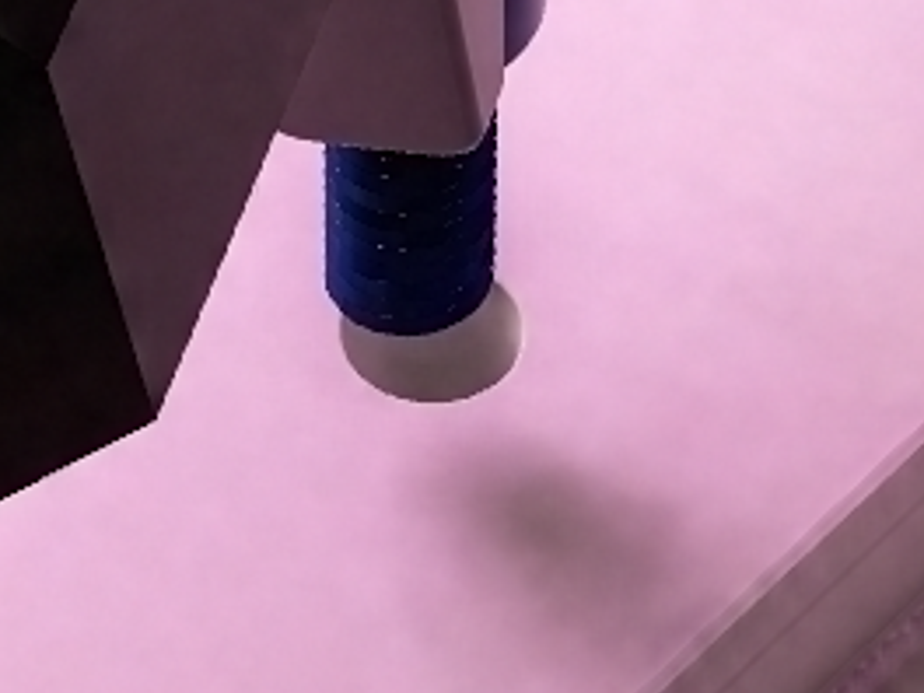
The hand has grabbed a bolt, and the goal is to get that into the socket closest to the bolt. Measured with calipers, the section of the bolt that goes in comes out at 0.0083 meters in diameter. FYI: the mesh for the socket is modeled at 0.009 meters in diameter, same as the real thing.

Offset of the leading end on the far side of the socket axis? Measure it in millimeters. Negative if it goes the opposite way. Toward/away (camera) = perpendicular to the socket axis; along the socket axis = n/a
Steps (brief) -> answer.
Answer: Leading end at (409, 277), socket at (432, 330)
Gap along the axis ≈ 8.5 mm
Pushed straight in, it lands at (408, 388)
Its miss has a component of 58.2 px closer to the camera
Scale that way ≈ 15.57 px/mm
Offset = 58.2 / 15.57 = 3.7 mm
Answer: -3.7

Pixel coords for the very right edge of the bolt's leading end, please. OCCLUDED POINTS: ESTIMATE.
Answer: (495, 279)

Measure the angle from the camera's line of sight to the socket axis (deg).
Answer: 40

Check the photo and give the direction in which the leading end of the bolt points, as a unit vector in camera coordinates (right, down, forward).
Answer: [0.00, 0.61, 0.79]

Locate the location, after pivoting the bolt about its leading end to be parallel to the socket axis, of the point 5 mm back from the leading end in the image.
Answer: (410, 211)
